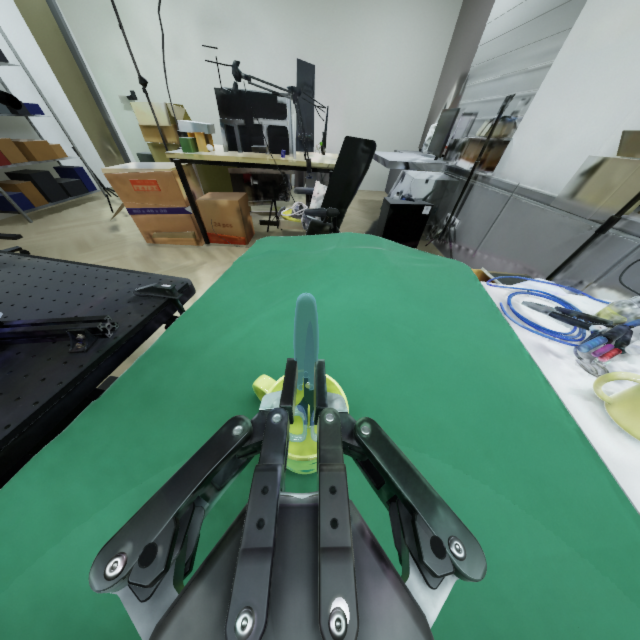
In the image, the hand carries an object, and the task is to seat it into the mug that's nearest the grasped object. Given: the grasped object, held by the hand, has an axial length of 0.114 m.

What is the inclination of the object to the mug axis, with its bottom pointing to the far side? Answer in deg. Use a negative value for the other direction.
4

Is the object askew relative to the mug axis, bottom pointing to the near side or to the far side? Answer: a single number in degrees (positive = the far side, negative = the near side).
4

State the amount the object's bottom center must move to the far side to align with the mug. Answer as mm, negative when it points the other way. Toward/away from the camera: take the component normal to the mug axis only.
-8

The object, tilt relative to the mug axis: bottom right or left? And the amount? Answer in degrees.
0 deg
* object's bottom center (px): x=305, y=387
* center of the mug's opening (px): x=305, y=407
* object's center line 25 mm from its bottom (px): x=306, y=375
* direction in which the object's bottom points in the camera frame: [-0.06, 0.65, 0.76]
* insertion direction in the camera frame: [-0.05, 0.70, 0.71]
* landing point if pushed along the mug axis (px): x=306, y=399
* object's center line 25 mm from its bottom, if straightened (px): x=305, y=373
